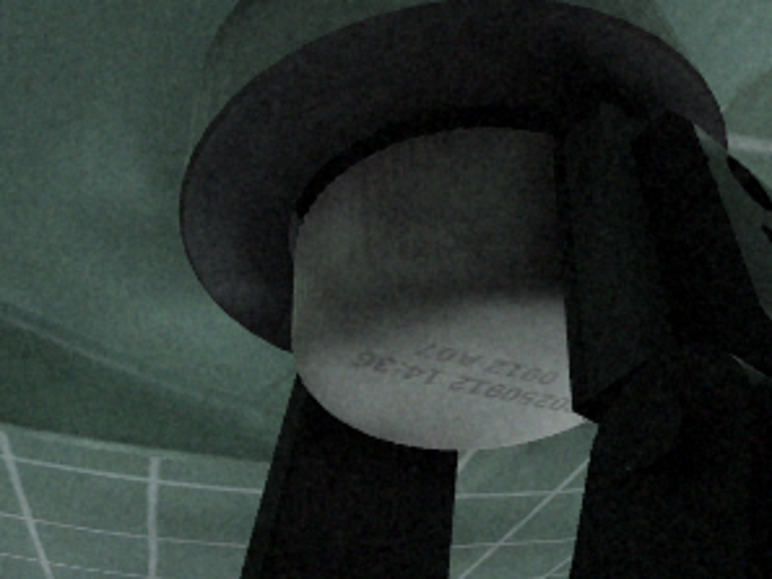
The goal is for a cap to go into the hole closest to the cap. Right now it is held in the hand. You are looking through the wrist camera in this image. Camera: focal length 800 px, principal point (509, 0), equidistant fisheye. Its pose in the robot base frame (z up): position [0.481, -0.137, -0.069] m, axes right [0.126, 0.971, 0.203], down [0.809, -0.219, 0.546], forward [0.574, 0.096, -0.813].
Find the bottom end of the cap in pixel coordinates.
(471, 258)
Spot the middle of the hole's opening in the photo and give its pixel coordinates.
(465, 236)
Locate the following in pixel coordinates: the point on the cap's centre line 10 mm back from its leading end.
(481, 324)
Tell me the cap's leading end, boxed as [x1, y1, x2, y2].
[295, 125, 641, 355]
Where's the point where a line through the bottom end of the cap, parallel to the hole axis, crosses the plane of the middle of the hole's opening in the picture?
(466, 235)
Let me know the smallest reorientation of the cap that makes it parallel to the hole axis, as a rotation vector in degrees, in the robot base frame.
[-3, 4, 0]
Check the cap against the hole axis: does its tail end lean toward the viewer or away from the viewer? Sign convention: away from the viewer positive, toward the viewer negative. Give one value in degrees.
-3
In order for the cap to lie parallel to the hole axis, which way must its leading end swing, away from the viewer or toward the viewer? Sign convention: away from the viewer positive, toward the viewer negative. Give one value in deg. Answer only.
-3
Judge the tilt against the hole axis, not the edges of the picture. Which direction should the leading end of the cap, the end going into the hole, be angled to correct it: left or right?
left
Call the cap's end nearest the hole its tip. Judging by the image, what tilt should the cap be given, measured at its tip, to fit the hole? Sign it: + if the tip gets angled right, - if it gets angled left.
-3°
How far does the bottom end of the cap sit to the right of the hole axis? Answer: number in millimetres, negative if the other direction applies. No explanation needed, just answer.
0.2
